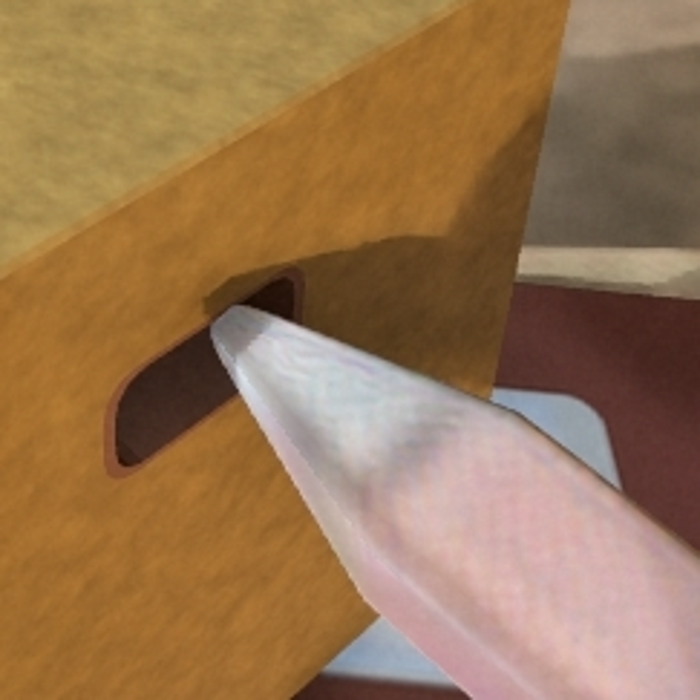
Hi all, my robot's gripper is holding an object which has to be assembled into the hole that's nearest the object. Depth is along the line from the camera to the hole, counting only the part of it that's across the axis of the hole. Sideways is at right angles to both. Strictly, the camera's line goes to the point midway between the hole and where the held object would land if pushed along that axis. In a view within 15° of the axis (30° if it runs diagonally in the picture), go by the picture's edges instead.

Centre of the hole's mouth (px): [208, 370]
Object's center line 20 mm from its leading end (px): [423, 487]
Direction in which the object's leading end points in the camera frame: [-0.73, -0.53, 0.43]
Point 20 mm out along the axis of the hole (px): [391, 519]
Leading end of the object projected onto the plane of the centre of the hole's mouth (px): [190, 293]
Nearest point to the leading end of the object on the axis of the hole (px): [238, 395]

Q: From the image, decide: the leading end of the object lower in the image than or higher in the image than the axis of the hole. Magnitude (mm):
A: 3.8 mm higher

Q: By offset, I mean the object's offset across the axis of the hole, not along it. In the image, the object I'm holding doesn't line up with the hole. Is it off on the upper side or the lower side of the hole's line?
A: upper

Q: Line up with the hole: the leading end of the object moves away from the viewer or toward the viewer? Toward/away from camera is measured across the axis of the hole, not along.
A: Away

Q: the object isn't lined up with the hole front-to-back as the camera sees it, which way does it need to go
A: back, away from the camera

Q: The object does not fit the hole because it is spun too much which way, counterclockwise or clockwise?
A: counterclockwise

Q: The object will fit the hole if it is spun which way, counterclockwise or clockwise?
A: clockwise

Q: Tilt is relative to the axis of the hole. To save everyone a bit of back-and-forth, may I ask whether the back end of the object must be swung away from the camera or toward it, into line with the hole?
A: Toward

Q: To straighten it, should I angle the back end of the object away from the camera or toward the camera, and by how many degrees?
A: Toward the camera, 6 degrees
